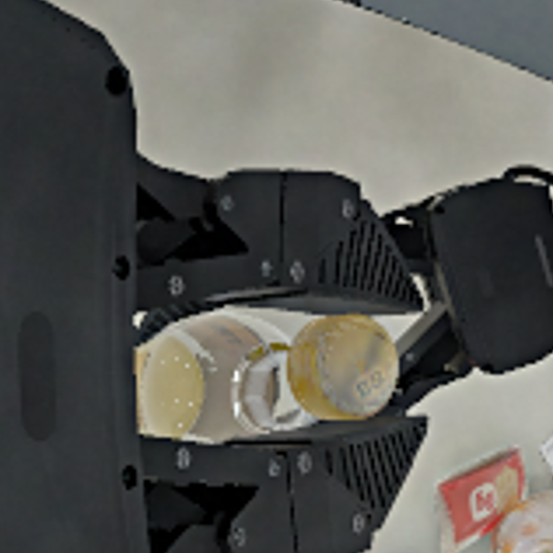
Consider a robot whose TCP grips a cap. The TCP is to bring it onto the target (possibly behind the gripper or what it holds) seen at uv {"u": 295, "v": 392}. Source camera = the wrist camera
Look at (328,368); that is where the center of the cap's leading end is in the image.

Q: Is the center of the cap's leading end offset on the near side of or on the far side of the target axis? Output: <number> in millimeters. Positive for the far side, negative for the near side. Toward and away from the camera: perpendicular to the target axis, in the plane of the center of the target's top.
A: 5.5
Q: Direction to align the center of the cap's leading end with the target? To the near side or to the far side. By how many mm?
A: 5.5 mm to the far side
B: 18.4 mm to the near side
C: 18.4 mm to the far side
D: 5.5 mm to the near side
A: D
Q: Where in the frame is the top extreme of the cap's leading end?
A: (328,316)
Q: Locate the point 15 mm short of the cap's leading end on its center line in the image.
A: (356,366)
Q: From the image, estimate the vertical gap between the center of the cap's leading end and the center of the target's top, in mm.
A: 12.2 mm
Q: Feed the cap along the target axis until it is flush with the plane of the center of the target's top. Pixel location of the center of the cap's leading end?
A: (309,369)
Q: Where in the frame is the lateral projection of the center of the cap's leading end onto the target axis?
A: (313,392)
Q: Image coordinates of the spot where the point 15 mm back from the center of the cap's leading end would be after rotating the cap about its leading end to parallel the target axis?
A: (354,366)
